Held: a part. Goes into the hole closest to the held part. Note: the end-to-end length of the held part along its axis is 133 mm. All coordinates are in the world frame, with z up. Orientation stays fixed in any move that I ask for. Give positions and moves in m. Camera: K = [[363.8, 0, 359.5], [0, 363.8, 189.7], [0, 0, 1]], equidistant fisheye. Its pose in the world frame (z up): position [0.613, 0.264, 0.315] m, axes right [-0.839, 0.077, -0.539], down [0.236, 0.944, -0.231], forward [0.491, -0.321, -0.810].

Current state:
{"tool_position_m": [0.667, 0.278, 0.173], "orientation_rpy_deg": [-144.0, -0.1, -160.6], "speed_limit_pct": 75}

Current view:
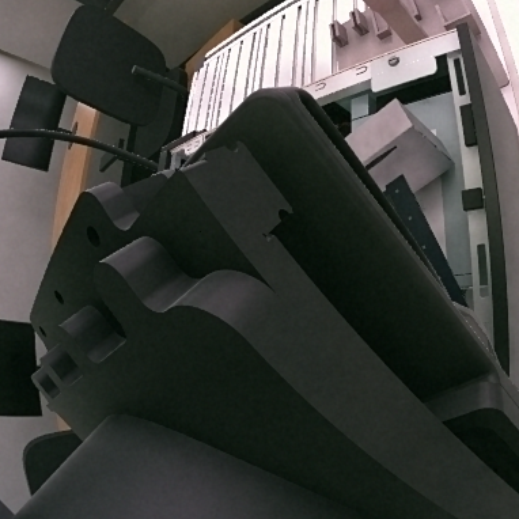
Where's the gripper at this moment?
[0.667, 0.278, 0.173]

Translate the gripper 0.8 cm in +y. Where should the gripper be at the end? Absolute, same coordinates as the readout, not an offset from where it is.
[0.667, 0.286, 0.173]

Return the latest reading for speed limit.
75%

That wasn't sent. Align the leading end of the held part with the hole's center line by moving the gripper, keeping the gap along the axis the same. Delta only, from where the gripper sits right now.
[-0.004, -0.002, 0.005]
